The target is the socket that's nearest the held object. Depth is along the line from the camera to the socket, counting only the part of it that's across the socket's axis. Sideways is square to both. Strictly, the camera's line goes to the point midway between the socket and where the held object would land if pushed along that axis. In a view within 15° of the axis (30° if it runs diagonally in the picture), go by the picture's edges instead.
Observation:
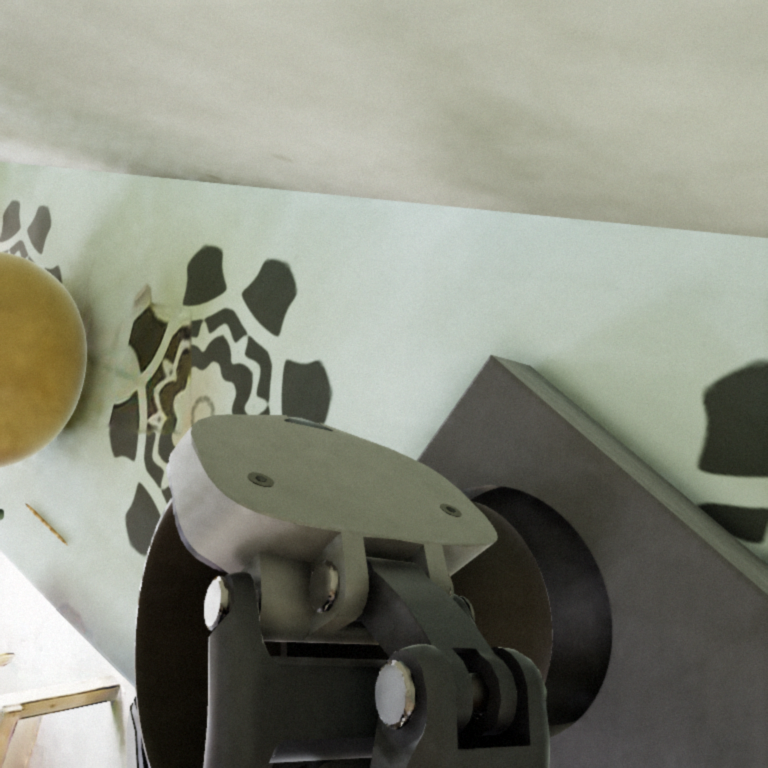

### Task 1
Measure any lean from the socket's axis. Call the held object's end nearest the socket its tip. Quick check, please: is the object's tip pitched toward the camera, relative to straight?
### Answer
Yes
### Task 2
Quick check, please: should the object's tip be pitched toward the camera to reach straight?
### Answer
No
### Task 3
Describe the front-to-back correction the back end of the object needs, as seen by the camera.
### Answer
Leaning toward the camera
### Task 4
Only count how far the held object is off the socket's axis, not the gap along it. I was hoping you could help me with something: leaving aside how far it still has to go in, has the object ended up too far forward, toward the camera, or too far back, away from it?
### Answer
back
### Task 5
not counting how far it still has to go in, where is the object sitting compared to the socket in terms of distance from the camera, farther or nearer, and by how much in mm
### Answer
farther, 5.8 mm
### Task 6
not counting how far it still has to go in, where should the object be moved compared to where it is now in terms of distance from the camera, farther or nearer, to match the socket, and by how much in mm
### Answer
nearer, 5.8 mm
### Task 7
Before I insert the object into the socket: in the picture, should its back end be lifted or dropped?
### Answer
Dropped
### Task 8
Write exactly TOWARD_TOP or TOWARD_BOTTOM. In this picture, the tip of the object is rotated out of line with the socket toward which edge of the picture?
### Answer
TOWARD_BOTTOM
